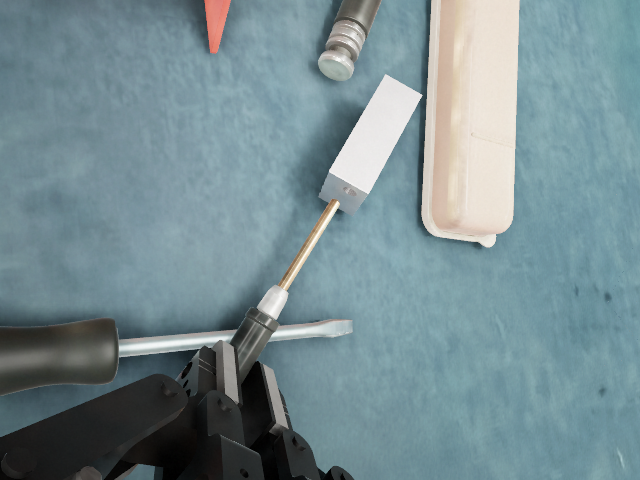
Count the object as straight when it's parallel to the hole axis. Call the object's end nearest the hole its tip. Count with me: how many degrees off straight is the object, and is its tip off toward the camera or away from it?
4 degrees, toward the camera.
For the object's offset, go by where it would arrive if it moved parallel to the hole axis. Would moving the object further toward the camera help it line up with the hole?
Yes
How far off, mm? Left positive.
3.1 mm
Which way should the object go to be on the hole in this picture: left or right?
right
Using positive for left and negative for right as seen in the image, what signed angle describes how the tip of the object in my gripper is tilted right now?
-2°
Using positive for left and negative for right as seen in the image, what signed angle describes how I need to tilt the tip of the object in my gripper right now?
2°
